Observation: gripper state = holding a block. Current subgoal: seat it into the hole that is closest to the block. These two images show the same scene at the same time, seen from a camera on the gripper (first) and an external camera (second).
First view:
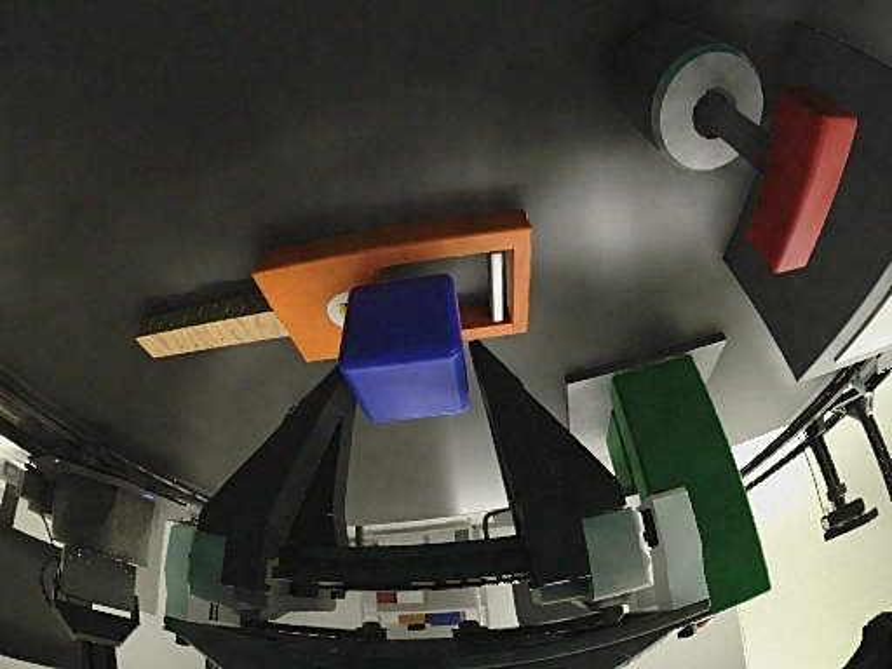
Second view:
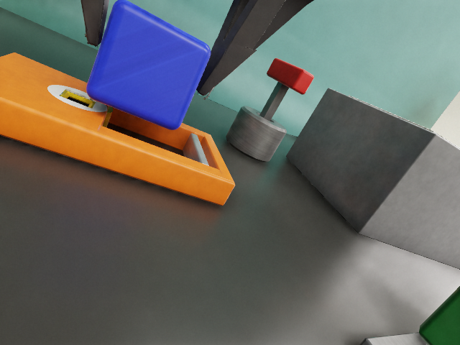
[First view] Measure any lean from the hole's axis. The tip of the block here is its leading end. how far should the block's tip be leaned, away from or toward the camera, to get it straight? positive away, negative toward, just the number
-4°

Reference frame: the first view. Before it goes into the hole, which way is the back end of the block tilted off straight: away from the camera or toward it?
The back end is tilted 4° toward the camera.

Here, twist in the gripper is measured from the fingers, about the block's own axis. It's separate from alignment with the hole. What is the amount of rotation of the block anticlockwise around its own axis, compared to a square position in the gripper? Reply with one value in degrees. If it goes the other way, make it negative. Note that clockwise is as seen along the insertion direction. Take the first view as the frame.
-1

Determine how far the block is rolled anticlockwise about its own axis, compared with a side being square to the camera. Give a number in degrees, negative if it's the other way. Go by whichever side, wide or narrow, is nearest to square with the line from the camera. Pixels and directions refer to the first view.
+11

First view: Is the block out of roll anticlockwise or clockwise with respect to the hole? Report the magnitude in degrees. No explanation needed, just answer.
0°

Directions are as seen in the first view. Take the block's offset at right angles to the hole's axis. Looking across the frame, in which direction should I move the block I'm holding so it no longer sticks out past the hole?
To the right.

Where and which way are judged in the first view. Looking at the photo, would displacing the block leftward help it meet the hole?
No
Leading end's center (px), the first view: (408, 311)
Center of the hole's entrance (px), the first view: (448, 298)
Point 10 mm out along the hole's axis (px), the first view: (450, 316)
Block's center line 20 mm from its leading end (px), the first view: (408, 348)
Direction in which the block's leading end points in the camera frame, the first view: [-0.06, -0.73, 0.68]
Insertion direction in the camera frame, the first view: [-0.08, -0.78, 0.62]
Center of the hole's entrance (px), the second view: (162, 131)
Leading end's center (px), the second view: (133, 108)
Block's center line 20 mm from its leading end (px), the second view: (148, 68)
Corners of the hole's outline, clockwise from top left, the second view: (111, 97), (204, 136), (219, 169), (100, 125)
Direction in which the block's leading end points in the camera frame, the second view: [-0.43, 0.86, 0.26]
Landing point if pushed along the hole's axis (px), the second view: (129, 117)
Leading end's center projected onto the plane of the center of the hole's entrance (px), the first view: (408, 302)
